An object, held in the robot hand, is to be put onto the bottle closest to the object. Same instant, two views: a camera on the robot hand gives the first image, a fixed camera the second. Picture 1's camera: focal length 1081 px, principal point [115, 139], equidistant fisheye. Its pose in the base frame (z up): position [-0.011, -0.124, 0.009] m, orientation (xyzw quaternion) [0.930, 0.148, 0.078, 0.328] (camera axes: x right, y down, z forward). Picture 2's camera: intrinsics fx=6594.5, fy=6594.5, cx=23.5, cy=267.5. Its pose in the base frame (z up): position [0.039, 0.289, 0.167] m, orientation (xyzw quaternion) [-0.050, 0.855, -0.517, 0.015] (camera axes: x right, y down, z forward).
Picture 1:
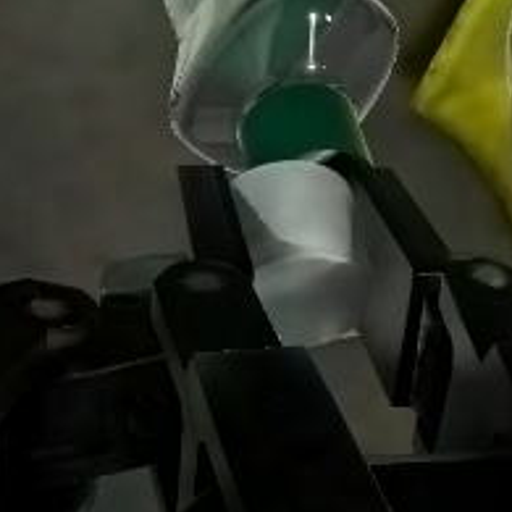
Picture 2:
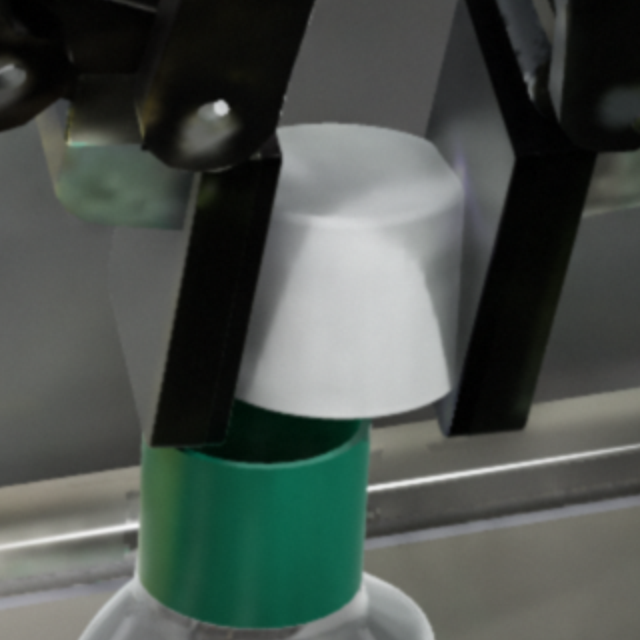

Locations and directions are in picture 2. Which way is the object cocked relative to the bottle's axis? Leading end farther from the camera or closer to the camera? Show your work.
If it were straight, the object would be seen about 61° from end-on
It's seen about 66° from end-on
Its back end leans 66 - 61 = 5° farther from the camera, so its leading end points closer to the camera
Answer: Closer
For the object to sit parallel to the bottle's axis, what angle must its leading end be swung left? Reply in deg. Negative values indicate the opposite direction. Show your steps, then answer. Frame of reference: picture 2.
Leading end at [332, 365]
10 mm back along its center line: [336, 261]
If it were straight, that would be at [337, 265]
The difference has a component of 1.5 px left
At about 11.46 px/mm, that's 1.5 / 11.46 = 0.1 mm
Its back end leans asin(0.1 / 10) = 1° that way, so its leading end points right
Answer: 1
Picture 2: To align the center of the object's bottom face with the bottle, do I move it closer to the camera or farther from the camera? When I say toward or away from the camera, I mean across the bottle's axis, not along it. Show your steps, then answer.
Picture 2: leading end at [332, 365], bottle at [257, 412]
Picture 1: leading end at [281, 212], bottle at [316, 194]
Let g be the gap along the axis, d the offset away from picture 2's camera, and s the offset to the right in picture 2
s ≈ 6.4 mm
In picture 2 it looks 4.4 mm out along the axis: 0.88 g + 0.48 d = 4.4
In picture 1 it looks -6.0 mm across the axis (right is positive): -0.57 d - 0.82 s = -6.0
Solving: g = 4.3 mm, d = 1.3 mm
Answer: Closer
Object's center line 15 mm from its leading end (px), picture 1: [295, 287]
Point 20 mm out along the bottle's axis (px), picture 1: [341, 286]
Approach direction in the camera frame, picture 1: [-0.05, -0.63, 0.77]
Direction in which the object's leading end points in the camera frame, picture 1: [-0.04, -0.69, 0.72]
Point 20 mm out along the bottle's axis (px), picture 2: [267, 210]
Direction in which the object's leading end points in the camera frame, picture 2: [-0.02, 0.92, 0.40]
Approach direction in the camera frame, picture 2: [-0.03, 0.88, 0.47]
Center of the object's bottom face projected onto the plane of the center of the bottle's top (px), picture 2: [329, 409]
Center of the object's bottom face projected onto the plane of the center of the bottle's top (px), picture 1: [277, 193]
